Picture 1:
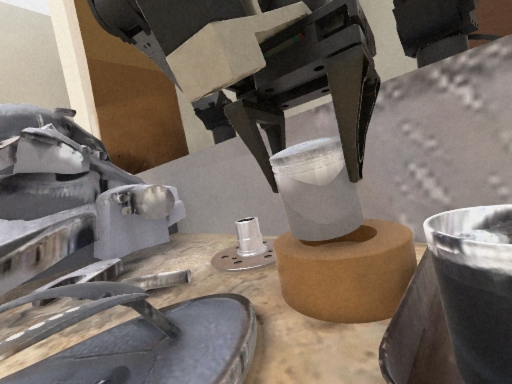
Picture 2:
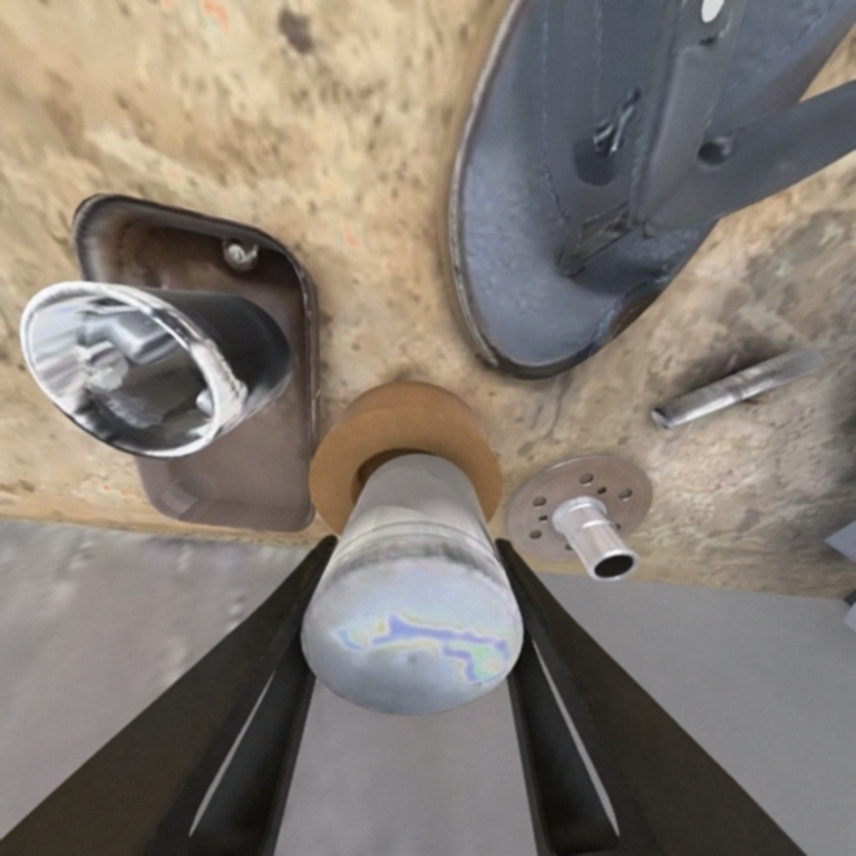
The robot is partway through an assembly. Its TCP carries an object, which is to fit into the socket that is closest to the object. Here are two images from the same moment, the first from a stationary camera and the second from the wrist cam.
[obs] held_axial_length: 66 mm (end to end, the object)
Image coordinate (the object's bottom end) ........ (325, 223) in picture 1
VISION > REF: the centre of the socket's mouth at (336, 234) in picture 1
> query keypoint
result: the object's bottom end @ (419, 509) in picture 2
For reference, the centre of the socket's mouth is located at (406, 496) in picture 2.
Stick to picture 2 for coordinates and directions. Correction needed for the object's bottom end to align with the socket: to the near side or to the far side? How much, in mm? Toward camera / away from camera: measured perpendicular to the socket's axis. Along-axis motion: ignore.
1 mm to the far side
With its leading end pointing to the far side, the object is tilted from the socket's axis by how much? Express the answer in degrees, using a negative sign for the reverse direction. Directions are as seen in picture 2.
10
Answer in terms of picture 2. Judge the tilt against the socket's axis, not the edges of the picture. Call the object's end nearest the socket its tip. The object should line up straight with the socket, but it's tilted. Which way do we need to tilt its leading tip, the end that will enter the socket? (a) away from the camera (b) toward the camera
b
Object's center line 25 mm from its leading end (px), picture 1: (318, 193)
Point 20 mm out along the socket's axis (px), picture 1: (332, 209)
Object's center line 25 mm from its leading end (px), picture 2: (418, 546)
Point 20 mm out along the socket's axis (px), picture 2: (403, 526)
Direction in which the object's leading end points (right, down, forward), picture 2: [-0.02, -0.30, 0.95]
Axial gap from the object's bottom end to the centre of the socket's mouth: 10 mm
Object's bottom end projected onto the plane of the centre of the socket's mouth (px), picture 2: (419, 495)
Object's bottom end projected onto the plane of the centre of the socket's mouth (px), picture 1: (327, 234)
